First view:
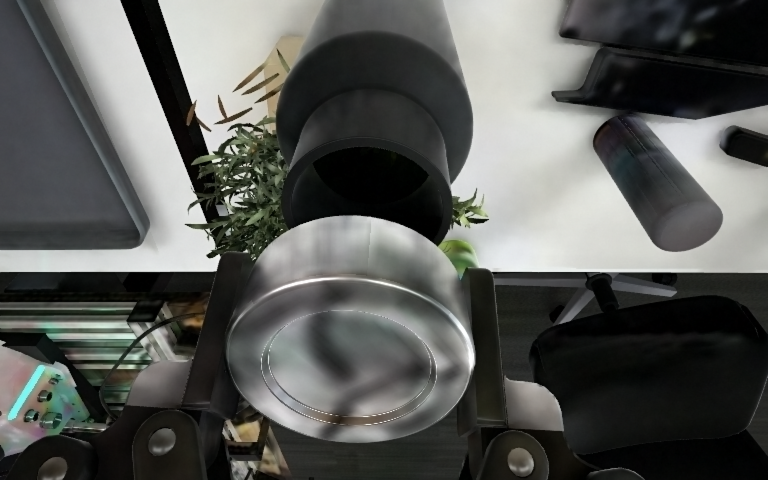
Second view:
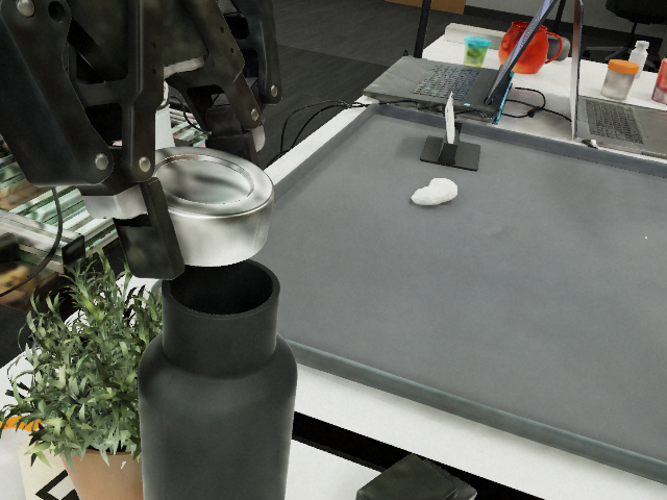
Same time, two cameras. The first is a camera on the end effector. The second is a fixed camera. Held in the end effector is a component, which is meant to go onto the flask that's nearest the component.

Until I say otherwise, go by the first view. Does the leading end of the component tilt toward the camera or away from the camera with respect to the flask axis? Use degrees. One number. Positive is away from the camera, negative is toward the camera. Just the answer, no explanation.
7

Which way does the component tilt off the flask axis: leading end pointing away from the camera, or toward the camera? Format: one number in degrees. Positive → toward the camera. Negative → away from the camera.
-7

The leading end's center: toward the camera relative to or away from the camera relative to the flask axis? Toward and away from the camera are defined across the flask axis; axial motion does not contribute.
Away

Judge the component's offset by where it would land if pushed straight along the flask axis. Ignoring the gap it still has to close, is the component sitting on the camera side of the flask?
No
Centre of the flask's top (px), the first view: (366, 214)
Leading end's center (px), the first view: (356, 305)
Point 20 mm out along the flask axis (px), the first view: (361, 263)
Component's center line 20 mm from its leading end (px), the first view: (349, 365)
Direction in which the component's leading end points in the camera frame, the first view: [0.02, -0.57, 0.82]
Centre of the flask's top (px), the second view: (221, 284)
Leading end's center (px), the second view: (197, 226)
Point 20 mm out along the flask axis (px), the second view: (223, 242)
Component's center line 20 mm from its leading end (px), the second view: (203, 183)
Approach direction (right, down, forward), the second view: [-0.11, 0.86, 0.49]
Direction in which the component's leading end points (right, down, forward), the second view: [-0.22, 0.82, 0.53]
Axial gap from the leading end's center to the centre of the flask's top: 22.9 mm
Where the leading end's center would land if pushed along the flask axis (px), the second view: (197, 273)
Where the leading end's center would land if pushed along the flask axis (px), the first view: (362, 247)

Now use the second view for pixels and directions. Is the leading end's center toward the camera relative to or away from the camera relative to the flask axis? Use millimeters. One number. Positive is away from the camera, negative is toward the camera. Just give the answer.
8.2
